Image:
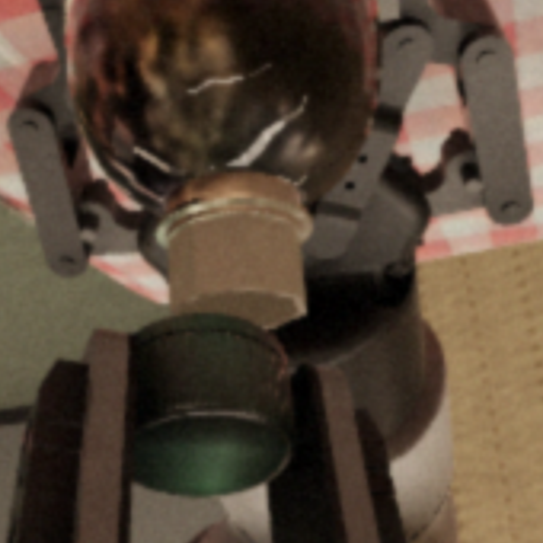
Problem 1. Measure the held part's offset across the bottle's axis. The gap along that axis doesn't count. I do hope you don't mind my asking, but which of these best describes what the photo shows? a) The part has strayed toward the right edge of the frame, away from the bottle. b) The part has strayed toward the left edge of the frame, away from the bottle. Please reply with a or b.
b

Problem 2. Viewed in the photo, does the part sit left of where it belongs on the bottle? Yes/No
Yes

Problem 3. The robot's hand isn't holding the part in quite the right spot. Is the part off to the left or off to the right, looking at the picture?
It's off to the left.

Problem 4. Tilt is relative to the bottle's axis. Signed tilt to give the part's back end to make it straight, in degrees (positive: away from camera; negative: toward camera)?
+19.5°

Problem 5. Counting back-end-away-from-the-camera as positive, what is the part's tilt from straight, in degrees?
-19.5 degrees

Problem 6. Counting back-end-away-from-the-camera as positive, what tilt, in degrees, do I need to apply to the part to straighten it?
19.5 degrees

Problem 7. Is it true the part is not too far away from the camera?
No

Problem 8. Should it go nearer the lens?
Yes

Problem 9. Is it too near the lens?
No
